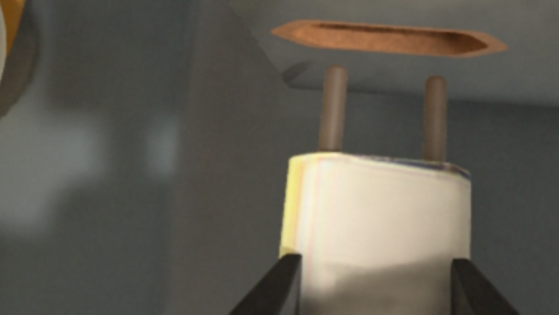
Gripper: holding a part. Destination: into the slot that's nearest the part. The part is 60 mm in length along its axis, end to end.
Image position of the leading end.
[387, 71]
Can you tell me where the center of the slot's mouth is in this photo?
[389, 40]
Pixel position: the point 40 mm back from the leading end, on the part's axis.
[374, 282]
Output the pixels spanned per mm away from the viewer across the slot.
1.2
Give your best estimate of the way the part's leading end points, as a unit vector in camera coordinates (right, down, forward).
[0.06, -0.94, 0.33]
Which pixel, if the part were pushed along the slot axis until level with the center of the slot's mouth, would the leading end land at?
[389, 42]
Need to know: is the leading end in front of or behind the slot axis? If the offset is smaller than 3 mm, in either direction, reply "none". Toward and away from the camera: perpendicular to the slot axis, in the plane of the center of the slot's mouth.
none
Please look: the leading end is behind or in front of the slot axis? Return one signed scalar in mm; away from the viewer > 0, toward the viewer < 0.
1.5
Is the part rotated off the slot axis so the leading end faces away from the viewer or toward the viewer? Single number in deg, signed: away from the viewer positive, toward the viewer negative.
10
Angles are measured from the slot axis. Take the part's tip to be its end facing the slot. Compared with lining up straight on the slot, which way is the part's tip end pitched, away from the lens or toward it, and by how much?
Away from the lens, 10°
